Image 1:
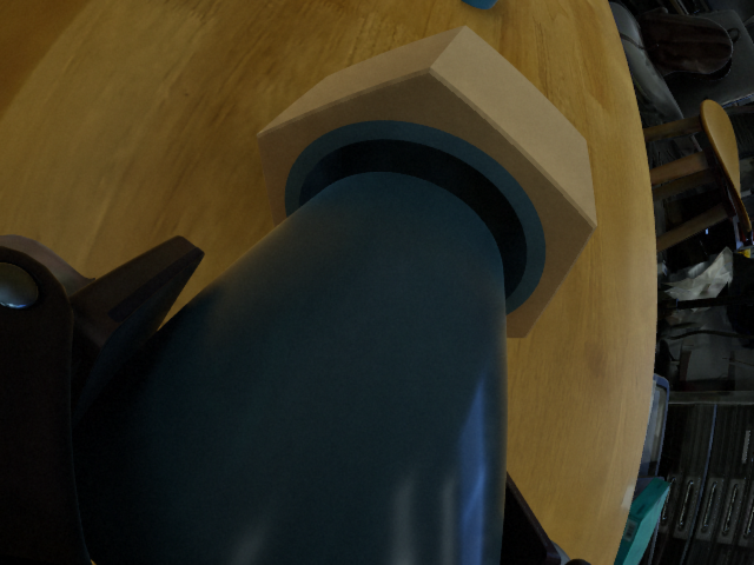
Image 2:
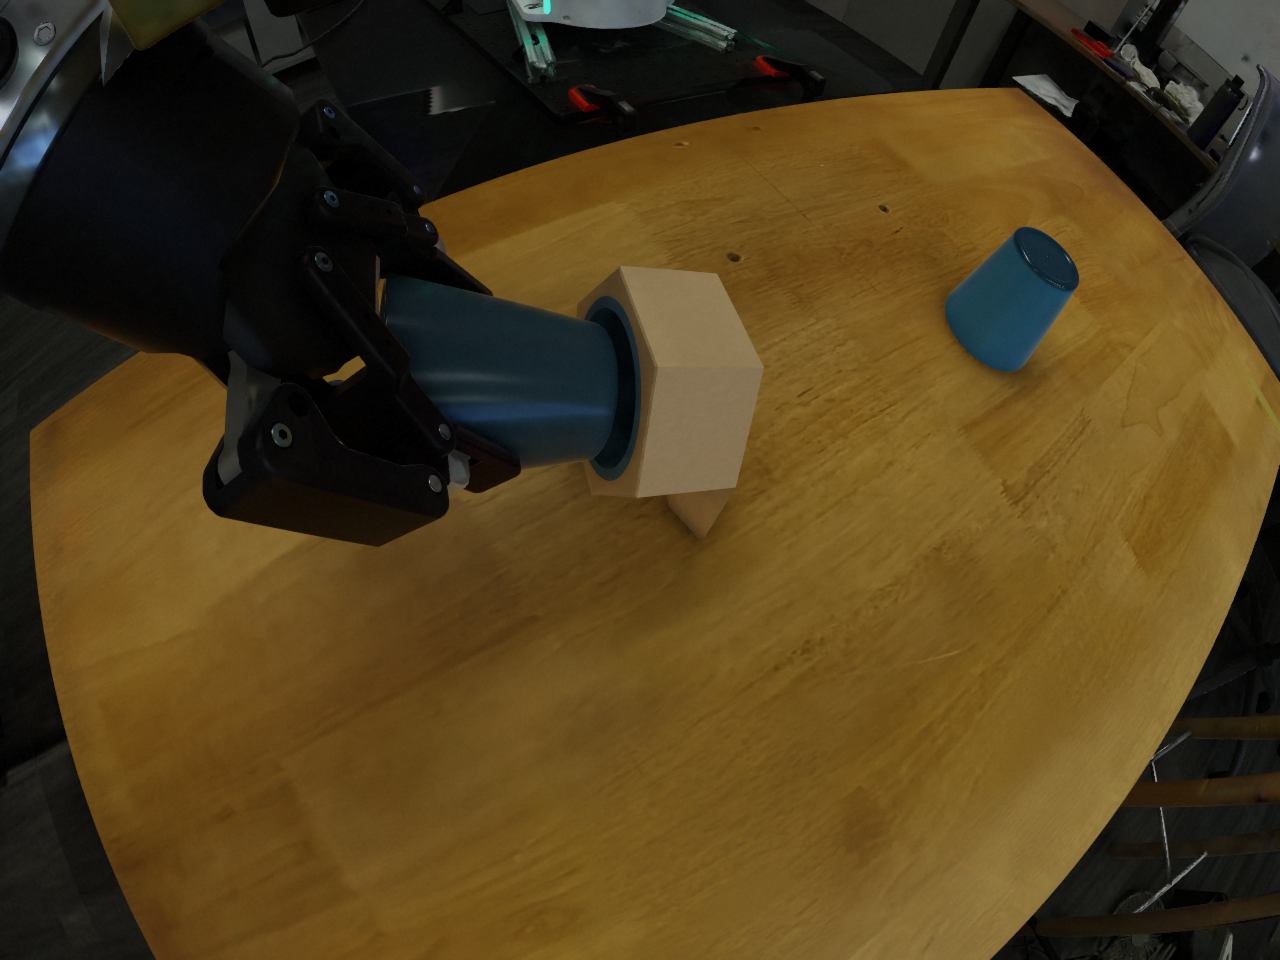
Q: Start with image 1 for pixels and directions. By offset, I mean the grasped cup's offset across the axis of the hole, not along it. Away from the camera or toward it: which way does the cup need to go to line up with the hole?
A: toward
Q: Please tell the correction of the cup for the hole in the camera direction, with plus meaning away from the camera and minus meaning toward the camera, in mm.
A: -1.4 mm
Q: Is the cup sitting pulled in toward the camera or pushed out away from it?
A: Pushed out away from the camera, 1.4 mm.
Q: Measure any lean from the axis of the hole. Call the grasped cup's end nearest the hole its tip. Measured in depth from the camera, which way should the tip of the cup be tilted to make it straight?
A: Toward the camera
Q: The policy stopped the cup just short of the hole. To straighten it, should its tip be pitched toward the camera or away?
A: Its tip should be pitched toward the camera.
